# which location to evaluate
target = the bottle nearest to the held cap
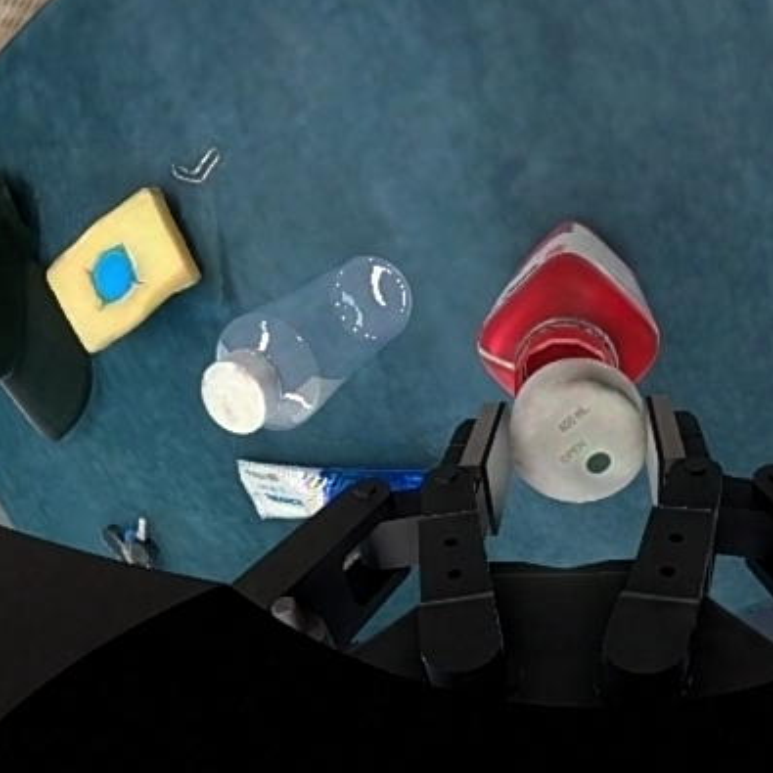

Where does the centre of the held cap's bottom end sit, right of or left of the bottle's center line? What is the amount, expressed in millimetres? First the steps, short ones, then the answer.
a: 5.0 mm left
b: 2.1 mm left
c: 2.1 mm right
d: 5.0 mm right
Leading end at (578, 418), bottle at (564, 387)
Gap along the axis ≈ 17.8 mm
Pushed straight on, it lands at (579, 396)
Its miss has a component of 14.9 px right
Scale that way ≈ 2.99 px/mm
Offset = 14.9 / 2.99 = 5.0 mm
=> d
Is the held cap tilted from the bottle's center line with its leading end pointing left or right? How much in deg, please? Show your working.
Leading end at (578, 418)
10 mm back along its center line: (578, 433)
If it were straight, that would be at (578, 433)
The difference has a component of 0.8 px left
At about 3.42 px/mm, that's 0.8 / 3.42 = 0.2 mm
Its tail end leans asin(0.2 / 10) = 1° that way, so its leading end points right
=> right, 1°
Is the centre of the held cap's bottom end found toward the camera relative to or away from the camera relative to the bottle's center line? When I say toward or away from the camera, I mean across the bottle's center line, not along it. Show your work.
Leading end at (578, 418), bottle at (564, 387)
Gap along the axis ≈ 17.8 mm
Pushed straight on, it lands at (579, 396)
Its miss has a component of 8.5 px away from the camera
Scale that way ≈ 2.75 px/mm
Offset = 8.5 / 2.75 = 3.1 mm
=> away
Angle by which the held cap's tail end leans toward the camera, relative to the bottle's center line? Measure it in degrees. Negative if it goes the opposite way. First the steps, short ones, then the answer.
Leading end at (578, 418)
10 mm back along its center line: (578, 433)
If it were straight, that would be at (578, 433)
The difference has a component of 0.1 px away from the camera
At about 3.03 px/mm, that's 0.1 / 3.03 = 0.0 mm
Its tail end leans asin(0.0 / 10) = 0° that way
=> 0
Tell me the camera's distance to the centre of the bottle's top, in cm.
20.4 cm
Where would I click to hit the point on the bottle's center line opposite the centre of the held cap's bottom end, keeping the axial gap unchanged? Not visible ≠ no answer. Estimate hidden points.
(563, 409)
